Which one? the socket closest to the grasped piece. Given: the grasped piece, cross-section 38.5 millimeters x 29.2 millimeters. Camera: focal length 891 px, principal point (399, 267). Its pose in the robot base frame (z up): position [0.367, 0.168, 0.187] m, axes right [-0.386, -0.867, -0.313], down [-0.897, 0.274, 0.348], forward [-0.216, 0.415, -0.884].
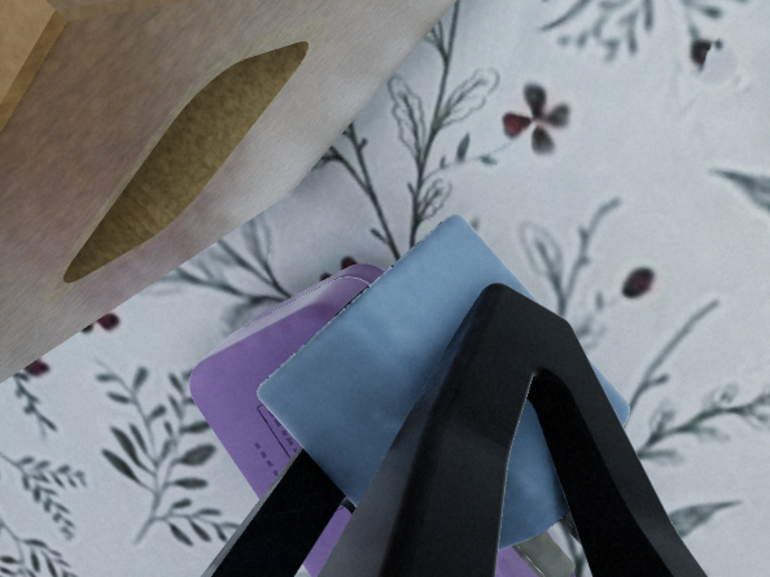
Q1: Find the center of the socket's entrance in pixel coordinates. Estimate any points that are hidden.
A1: (189, 162)
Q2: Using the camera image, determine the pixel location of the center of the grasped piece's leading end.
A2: (350, 301)
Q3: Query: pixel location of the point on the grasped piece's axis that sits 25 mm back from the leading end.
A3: (461, 425)
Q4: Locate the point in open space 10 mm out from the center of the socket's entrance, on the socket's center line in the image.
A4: (245, 217)
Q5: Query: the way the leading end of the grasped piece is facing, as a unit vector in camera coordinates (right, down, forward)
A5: [-0.67, -0.75, 0.00]
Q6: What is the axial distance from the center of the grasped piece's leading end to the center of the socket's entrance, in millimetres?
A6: 27.4 mm
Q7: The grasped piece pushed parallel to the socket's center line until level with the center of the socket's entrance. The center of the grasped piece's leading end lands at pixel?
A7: (219, 173)
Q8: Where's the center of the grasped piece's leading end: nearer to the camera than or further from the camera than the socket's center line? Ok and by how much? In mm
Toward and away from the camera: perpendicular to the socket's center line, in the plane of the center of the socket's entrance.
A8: further, 19.2 mm
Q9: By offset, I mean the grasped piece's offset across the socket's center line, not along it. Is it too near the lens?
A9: No
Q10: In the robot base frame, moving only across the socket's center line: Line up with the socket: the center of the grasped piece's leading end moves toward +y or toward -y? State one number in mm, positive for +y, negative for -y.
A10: -7.8
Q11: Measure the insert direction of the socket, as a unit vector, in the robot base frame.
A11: [0.91, 0.42, 0.00]
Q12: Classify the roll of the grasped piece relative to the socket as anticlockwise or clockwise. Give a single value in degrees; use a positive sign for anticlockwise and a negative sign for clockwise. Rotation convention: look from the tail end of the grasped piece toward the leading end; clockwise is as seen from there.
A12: 19
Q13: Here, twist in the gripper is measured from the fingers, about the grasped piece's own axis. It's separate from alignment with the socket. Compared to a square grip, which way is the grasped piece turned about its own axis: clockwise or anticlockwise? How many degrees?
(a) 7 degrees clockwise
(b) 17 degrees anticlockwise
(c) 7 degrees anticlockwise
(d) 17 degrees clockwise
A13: c
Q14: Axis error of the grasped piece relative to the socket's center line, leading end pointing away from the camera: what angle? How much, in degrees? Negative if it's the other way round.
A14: 1
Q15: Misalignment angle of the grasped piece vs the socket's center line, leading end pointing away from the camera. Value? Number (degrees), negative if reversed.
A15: 1
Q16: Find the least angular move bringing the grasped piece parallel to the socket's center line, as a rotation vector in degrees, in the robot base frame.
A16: [1, -2, 3]
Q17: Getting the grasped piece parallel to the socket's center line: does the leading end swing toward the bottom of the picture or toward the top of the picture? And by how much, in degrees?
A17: down, 4 degrees
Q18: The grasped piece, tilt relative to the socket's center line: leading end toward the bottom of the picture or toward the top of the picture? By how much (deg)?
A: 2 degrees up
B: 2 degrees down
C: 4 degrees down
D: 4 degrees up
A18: D
